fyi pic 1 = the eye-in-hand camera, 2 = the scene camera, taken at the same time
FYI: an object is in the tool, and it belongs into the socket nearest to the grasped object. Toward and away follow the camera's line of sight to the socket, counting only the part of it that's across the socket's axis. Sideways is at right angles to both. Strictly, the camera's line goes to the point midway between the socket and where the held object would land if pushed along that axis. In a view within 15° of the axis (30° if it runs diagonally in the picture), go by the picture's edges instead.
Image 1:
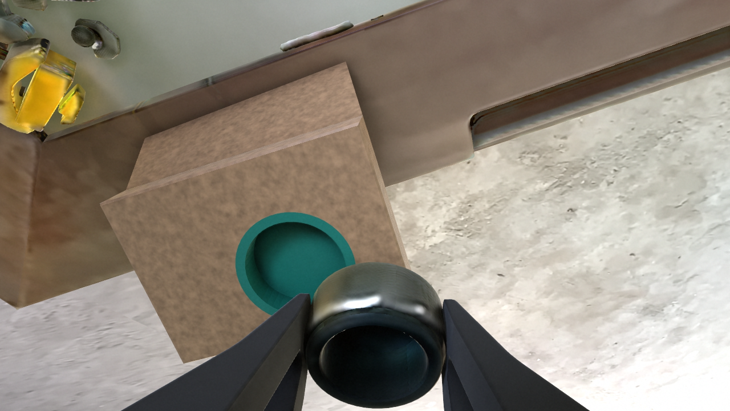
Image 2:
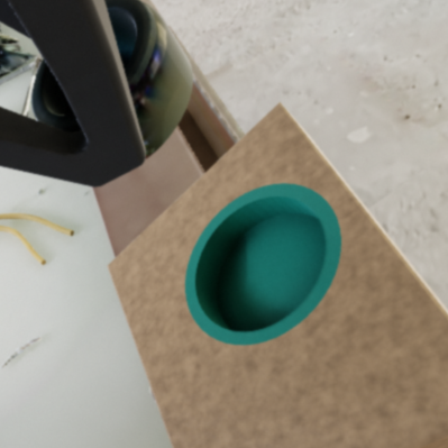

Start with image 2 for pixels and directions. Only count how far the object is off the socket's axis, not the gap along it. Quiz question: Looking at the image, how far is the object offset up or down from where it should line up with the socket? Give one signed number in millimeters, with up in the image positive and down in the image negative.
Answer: +10.9 mm
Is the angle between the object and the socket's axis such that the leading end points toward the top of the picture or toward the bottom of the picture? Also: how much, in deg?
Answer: Down, 9°
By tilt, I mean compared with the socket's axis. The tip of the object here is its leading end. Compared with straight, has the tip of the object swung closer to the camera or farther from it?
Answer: farther
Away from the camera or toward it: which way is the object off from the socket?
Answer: away
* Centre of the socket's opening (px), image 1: (295, 269)
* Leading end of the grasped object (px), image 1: (376, 312)
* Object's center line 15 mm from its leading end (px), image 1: (374, 356)
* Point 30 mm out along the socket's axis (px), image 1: (274, 315)
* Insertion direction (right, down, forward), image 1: [0.06, -0.32, 0.94]
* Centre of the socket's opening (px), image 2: (254, 263)
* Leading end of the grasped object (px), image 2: (128, 112)
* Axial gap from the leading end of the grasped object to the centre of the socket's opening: 38.6 mm
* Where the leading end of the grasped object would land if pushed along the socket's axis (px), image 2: (216, 183)
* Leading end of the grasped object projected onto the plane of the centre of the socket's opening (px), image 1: (380, 252)
